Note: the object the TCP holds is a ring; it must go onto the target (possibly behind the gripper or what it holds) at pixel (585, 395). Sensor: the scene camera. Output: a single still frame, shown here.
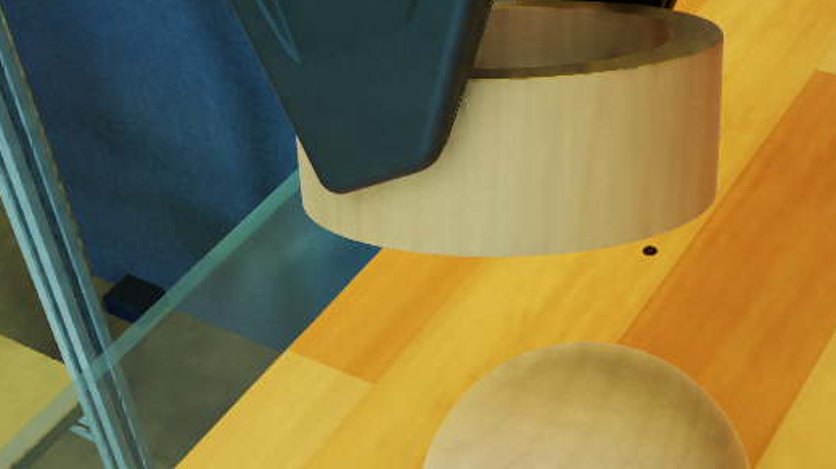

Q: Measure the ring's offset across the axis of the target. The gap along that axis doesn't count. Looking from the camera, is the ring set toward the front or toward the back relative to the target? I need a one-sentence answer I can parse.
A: It is set toward the back.
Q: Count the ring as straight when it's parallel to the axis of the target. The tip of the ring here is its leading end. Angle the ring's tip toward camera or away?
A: away
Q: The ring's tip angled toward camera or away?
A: toward
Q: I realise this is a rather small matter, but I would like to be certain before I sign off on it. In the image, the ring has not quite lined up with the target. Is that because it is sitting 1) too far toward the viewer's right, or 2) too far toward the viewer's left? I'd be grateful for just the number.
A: 2
